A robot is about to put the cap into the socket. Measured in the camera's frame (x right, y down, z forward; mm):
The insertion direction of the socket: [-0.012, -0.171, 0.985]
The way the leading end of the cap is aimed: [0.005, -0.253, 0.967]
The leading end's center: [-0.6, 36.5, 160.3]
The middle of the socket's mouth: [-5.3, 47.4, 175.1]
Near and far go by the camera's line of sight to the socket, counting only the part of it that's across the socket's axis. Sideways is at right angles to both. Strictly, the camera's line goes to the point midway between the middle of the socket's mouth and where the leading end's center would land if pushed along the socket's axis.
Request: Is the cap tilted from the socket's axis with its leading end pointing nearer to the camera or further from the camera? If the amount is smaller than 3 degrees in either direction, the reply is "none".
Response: Nearer
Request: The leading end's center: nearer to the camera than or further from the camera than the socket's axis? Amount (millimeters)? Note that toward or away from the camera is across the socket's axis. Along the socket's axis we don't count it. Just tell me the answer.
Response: 13.3 mm nearer
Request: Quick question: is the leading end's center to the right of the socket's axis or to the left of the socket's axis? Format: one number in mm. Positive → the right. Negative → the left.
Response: 4.3
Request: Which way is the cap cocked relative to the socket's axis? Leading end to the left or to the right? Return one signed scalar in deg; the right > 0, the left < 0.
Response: 1
